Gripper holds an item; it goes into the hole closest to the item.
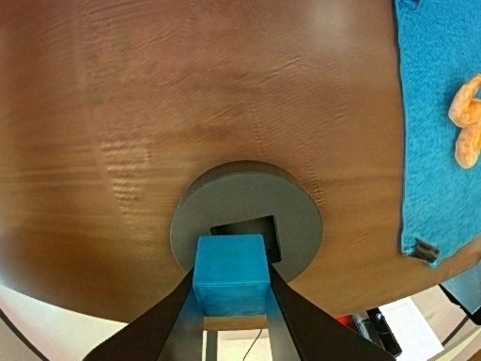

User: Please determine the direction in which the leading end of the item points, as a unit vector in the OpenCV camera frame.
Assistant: [-0.04, -0.48, 0.88]

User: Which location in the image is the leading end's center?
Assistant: (232, 254)

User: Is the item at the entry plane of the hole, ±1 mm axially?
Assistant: no

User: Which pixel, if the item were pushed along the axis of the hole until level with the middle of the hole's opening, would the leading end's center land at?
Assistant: (231, 243)

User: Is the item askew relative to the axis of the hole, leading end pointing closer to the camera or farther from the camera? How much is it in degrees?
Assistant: 7° closer

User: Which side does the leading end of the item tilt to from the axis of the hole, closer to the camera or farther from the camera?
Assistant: closer

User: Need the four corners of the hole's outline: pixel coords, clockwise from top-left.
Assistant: (209, 227), (275, 214), (282, 261), (224, 272)

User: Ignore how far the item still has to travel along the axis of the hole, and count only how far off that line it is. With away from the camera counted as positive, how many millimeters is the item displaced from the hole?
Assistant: -2 mm

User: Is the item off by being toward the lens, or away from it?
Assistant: Toward the lens, 2 mm.

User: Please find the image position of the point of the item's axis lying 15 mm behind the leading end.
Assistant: (232, 278)

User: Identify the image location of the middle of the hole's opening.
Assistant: (248, 246)

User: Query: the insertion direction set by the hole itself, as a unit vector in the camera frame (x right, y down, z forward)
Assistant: [-0.05, -0.37, 0.93]

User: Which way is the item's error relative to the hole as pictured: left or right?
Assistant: Left

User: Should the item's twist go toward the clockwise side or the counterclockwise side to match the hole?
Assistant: counterclockwise

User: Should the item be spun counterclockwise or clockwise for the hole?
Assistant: Counterclockwise

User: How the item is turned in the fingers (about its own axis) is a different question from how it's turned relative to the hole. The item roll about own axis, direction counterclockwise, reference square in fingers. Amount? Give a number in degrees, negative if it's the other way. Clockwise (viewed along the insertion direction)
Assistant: -1

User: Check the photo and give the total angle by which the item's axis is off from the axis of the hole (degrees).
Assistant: 7
